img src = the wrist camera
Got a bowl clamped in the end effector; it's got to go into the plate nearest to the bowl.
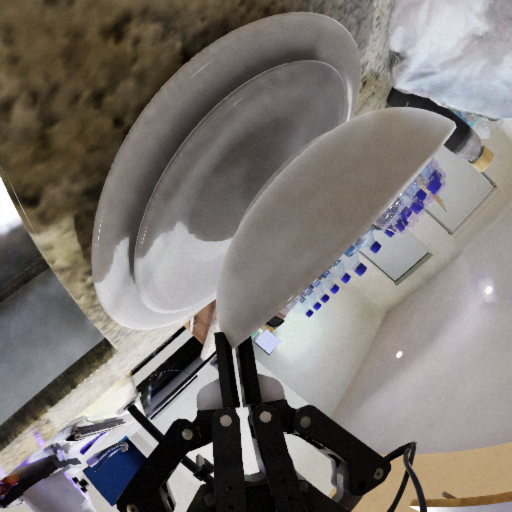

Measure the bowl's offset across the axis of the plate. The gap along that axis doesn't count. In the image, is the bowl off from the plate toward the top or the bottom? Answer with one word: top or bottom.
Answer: top

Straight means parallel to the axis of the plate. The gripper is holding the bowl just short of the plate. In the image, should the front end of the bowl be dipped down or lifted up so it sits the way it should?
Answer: down
